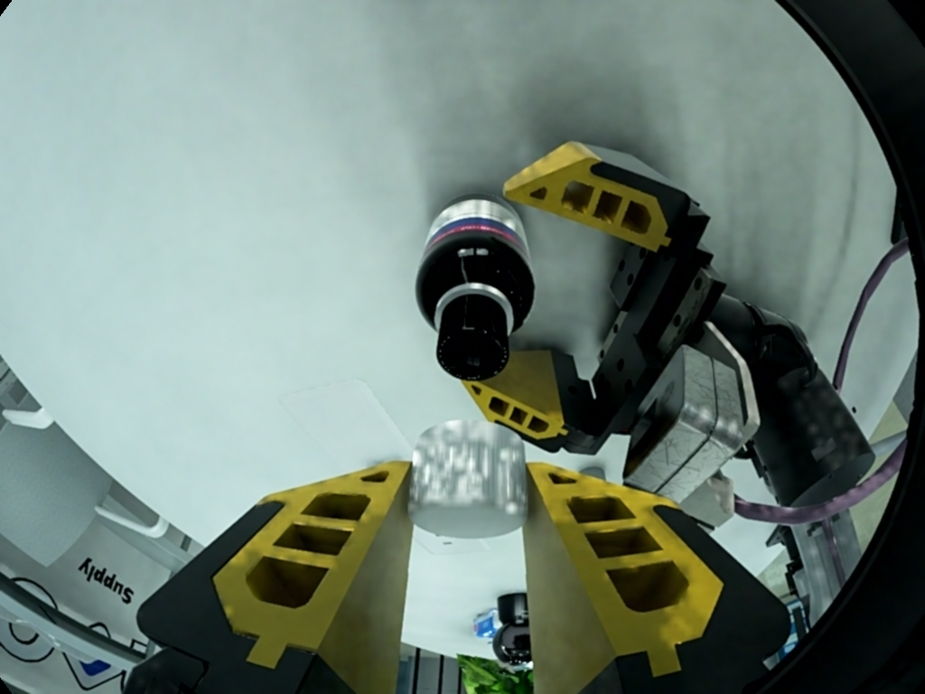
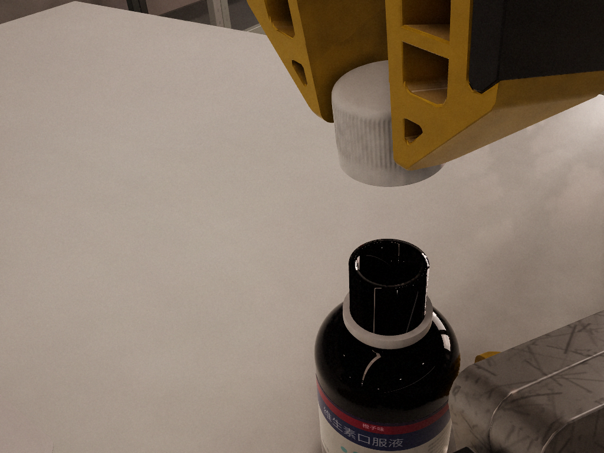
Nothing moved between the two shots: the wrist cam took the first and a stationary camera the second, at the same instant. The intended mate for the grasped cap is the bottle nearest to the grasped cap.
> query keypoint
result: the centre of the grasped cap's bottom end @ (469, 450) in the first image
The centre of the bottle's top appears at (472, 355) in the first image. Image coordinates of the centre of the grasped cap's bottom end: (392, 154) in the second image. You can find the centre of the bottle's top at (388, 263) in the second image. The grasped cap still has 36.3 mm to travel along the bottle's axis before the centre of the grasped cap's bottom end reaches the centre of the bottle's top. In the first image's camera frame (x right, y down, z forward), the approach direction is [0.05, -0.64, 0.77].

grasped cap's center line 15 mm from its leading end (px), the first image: (468, 505)
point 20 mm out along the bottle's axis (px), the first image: (470, 402)
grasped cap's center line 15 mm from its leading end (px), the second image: (390, 100)
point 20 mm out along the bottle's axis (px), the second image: (390, 206)
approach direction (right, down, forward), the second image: [0.07, 0.80, 0.60]
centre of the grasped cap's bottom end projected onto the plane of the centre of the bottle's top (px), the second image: (389, 264)
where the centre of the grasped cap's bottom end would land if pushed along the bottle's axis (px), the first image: (473, 355)
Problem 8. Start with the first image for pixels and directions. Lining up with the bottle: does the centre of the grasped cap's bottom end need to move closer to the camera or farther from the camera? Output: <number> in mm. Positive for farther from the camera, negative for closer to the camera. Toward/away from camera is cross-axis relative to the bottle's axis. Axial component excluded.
-0.1
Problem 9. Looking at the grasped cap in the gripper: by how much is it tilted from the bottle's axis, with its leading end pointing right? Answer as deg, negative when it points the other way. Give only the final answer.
-1
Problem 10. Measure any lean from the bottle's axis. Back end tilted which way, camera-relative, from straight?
Away from the camera.
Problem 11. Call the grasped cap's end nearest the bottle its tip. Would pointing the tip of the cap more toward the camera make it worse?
Yes
